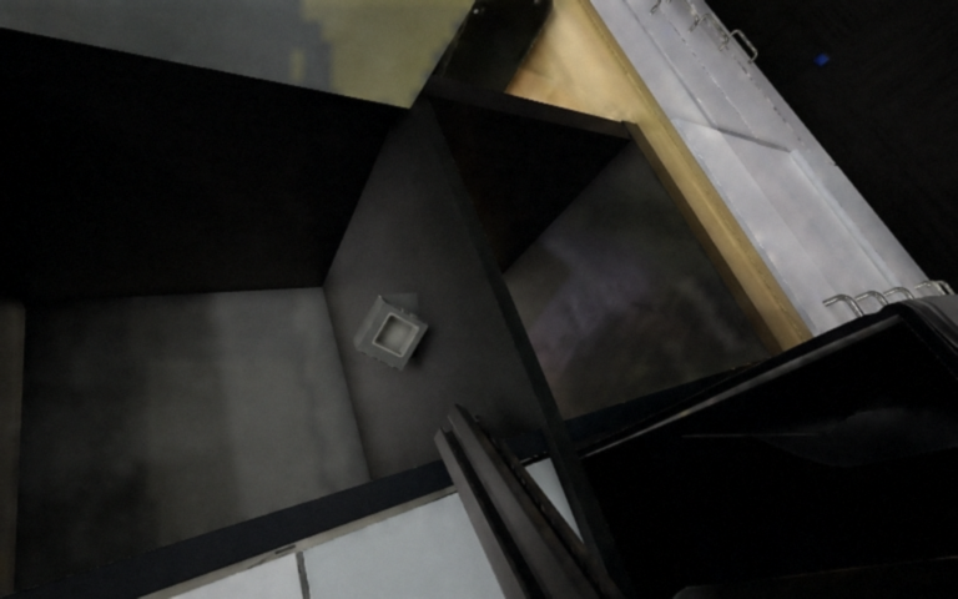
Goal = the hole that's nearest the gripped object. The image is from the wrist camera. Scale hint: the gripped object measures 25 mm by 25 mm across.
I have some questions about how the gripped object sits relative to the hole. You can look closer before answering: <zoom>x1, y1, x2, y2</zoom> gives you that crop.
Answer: <zoom>330, 230, 610, 510</zoom>
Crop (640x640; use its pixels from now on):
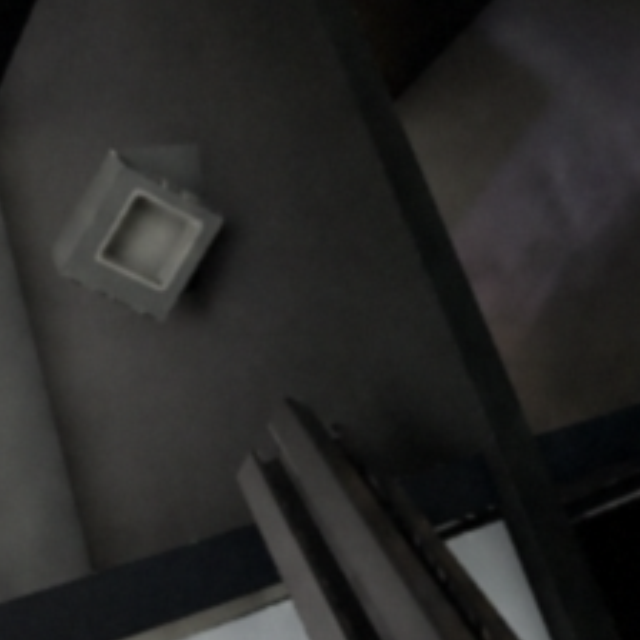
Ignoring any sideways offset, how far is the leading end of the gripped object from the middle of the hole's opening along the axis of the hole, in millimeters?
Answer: Hard to tell from this far: about 130 to 173 mm. A closer look would settle it.
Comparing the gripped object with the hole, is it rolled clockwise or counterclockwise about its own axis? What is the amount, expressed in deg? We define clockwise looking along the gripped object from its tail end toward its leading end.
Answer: Clockwise, 1°
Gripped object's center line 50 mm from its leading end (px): (358, 553)
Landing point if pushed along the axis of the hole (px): (160, 268)
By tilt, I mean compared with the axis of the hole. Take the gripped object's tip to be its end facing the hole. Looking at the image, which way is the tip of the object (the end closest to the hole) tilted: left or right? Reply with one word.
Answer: right
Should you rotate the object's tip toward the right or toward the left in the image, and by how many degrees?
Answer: Toward the left, 5°
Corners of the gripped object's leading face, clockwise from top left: (284, 394), (362, 434), (313, 516), (234, 478)
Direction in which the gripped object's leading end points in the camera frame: [-0.29, -0.14, 0.95]
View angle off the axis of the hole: 20°
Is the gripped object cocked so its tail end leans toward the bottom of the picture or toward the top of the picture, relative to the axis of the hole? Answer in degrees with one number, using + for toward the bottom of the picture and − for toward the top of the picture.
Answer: -4
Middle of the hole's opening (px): (150, 240)
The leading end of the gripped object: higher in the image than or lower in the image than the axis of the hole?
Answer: Lower
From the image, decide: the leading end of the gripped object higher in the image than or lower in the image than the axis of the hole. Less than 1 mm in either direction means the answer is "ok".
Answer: Lower
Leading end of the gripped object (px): (299, 456)
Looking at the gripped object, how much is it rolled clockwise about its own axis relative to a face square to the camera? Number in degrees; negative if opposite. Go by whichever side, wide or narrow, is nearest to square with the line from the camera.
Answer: -29
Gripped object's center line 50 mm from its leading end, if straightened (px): (378, 563)
